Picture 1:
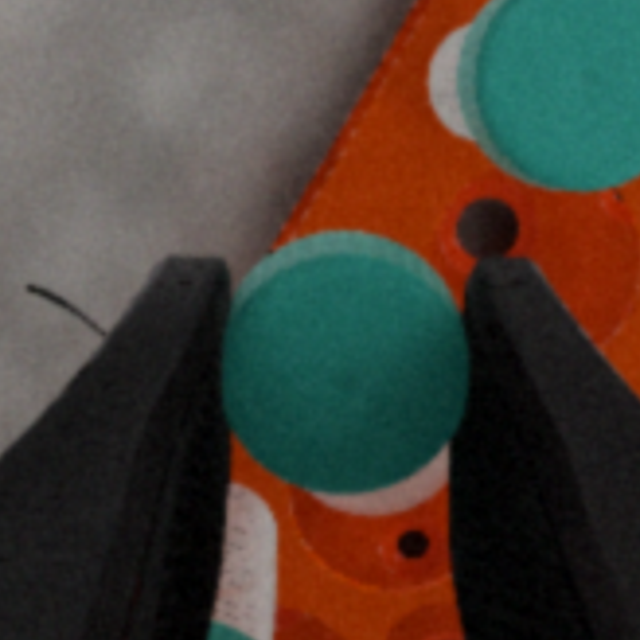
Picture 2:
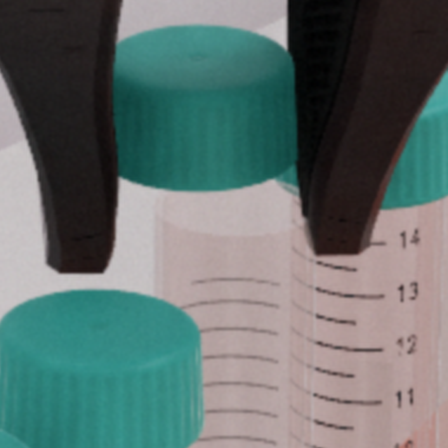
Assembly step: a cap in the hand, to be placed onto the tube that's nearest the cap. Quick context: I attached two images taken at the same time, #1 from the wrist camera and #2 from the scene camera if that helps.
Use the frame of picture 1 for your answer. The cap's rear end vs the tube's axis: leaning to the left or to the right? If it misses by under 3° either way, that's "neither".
neither
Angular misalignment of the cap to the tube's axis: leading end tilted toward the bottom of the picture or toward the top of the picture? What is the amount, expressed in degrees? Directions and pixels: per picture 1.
Up, 2.1°
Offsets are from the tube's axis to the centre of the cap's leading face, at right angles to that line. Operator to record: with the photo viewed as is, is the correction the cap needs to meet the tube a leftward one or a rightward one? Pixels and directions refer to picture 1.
Rightward
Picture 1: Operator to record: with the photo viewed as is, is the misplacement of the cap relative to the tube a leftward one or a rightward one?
Leftward
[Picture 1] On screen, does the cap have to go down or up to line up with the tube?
Down
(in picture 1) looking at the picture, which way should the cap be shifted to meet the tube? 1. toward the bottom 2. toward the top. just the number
1
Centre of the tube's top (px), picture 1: x=374, y=427
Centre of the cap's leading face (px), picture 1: x=342, y=350
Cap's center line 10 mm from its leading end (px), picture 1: x=344, y=378
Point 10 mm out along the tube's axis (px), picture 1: x=380, y=457
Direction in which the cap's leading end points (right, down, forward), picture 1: [0.02, 0.05, 1.00]
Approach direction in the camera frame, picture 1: [0.01, 0.09, 1.00]
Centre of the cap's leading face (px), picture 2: x=197, y=152
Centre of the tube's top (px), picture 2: x=235, y=205
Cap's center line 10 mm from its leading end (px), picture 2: x=197, y=63
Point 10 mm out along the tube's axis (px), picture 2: x=236, y=114
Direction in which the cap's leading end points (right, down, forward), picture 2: [0.00, 0.92, 0.38]
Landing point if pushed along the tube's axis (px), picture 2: x=197, y=178
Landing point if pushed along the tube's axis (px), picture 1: x=341, y=343
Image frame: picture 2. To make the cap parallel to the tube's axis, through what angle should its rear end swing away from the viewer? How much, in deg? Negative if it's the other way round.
+2.2
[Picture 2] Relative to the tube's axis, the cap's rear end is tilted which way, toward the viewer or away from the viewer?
Toward
